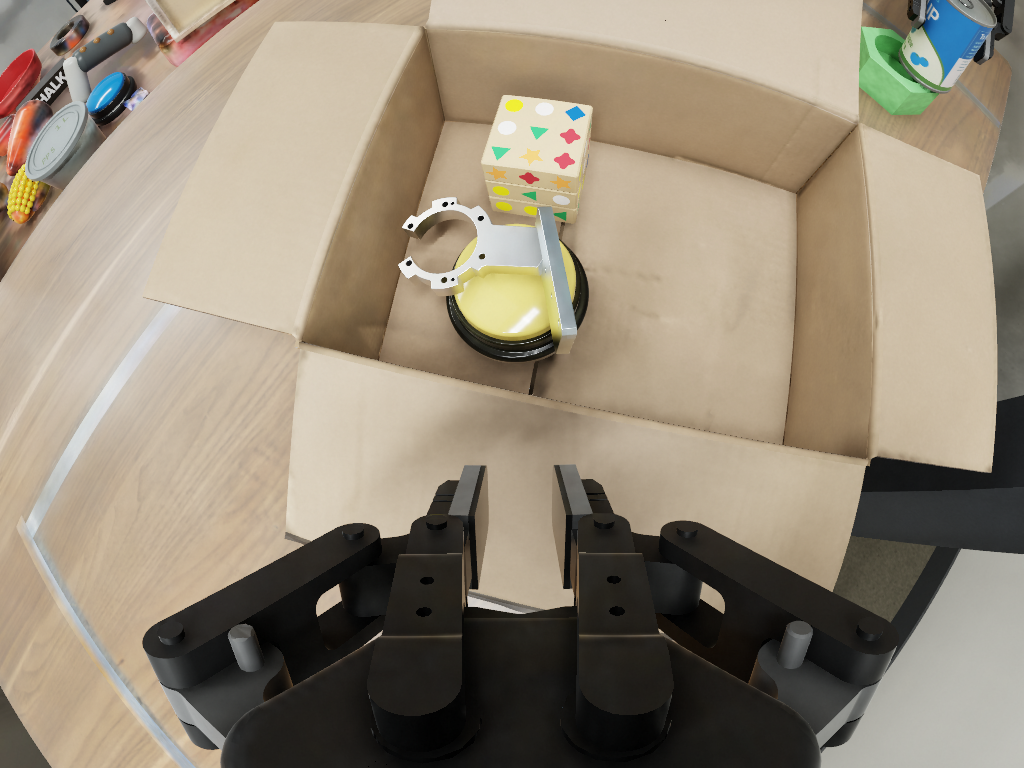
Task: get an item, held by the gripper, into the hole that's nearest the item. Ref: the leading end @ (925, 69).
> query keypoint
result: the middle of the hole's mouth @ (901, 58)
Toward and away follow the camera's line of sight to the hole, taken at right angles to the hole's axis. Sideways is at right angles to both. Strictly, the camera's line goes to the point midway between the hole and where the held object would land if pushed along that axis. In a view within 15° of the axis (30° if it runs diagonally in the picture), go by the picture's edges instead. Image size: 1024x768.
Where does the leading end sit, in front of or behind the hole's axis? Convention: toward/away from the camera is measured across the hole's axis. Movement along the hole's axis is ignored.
Behind

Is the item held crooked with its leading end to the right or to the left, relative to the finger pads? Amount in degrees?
0°

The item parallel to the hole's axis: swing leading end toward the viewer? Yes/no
Yes

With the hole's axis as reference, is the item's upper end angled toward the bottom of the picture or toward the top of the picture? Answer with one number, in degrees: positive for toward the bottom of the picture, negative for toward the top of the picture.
-5

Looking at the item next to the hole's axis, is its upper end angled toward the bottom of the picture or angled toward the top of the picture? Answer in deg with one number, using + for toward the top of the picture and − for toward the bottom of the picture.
5

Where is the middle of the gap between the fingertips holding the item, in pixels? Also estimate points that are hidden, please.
(950, 42)

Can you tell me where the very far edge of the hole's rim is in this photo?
(909, 49)

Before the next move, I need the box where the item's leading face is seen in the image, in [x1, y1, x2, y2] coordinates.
[897, 46, 951, 93]

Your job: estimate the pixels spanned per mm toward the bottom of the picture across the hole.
1.0

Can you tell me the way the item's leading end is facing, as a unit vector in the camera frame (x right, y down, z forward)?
[0.15, 0.20, 0.97]

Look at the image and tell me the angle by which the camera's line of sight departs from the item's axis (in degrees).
60°

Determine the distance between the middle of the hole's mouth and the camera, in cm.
60.0 cm

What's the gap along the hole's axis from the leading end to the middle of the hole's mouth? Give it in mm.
4.5 mm

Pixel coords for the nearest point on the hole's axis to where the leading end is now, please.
(903, 55)

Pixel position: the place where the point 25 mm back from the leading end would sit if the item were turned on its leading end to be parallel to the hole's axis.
(937, 54)
